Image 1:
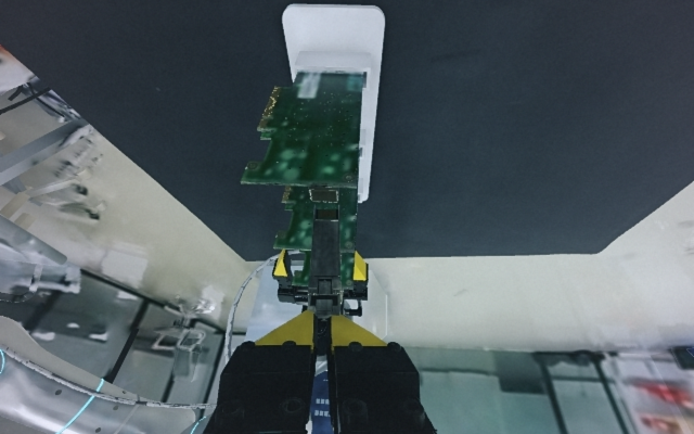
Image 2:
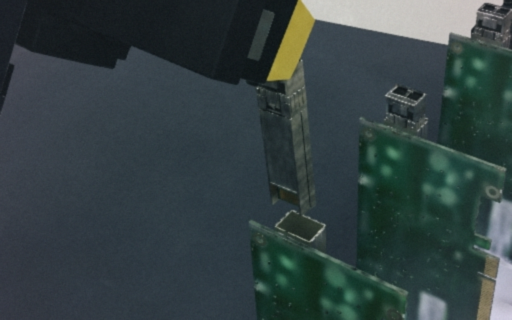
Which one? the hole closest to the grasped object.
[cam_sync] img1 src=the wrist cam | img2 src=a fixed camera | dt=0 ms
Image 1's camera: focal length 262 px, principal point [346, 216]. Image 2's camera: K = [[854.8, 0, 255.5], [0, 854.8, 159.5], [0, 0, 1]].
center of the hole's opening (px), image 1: [323, 195]
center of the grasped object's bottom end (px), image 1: [327, 208]
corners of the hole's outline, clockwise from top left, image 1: [310, 189], [336, 190], [337, 202], [312, 200]
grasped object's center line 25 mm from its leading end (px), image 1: [326, 250]
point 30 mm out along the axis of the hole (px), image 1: [316, 243]
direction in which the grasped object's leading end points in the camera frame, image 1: [-0.02, -0.83, 0.56]
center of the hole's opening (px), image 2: [300, 226]
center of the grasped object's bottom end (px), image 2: [293, 205]
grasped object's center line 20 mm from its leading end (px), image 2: [288, 158]
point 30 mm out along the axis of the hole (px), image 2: [297, 158]
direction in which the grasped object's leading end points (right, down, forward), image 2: [0.11, 0.82, 0.56]
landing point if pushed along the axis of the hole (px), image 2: [294, 222]
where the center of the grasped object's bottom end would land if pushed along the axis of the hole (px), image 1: [328, 196]
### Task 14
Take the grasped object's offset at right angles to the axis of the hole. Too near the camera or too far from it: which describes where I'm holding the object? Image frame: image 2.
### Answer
Too far from it.
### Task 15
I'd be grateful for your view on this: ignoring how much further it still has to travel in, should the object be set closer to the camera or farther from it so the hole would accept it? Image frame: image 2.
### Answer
closer
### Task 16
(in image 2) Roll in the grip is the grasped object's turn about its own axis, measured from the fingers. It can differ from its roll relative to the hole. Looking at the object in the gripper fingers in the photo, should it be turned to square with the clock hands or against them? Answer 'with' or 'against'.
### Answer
with
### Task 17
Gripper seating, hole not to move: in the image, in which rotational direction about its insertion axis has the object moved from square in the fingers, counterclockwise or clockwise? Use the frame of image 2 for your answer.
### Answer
Counterclockwise
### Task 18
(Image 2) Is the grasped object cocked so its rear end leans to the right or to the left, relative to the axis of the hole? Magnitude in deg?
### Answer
3.3 degrees left
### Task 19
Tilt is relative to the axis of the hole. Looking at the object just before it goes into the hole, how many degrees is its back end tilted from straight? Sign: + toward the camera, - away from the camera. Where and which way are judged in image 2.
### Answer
-3.7°
